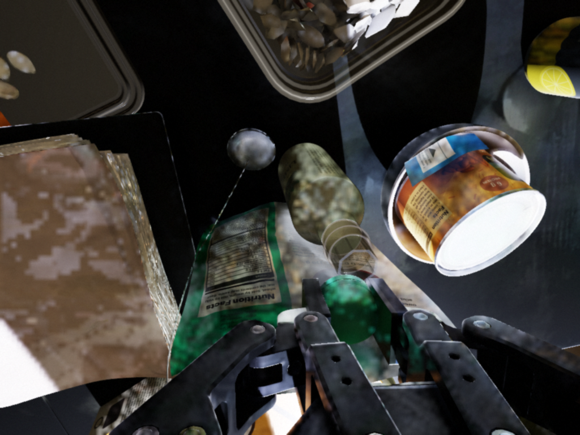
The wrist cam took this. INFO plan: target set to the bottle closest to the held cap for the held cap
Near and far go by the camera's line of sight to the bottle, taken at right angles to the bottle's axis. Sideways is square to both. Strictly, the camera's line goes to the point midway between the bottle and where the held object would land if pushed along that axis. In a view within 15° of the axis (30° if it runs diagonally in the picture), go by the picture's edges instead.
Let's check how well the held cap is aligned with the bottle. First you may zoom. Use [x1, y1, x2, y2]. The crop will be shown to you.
[270, 180, 430, 340]
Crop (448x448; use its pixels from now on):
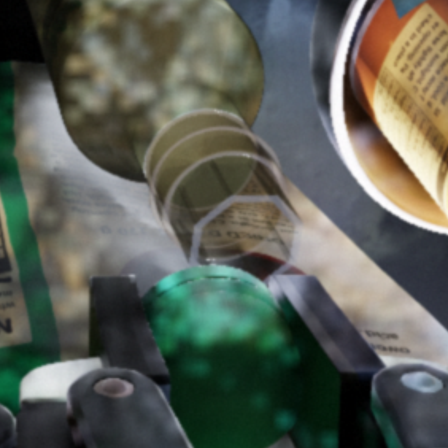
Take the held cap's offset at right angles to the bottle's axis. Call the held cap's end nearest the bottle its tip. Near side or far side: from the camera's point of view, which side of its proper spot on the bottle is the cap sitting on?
Far side
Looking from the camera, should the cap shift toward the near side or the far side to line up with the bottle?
Near side
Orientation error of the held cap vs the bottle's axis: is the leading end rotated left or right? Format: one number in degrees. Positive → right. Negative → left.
4
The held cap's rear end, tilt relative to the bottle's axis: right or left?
Left
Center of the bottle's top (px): (246, 244)
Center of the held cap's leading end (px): (204, 327)
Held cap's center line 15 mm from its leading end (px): (222, 390)
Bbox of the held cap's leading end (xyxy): [128, 264, 280, 387]
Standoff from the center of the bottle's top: 11.6 mm
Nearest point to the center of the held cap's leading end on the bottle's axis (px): (267, 283)
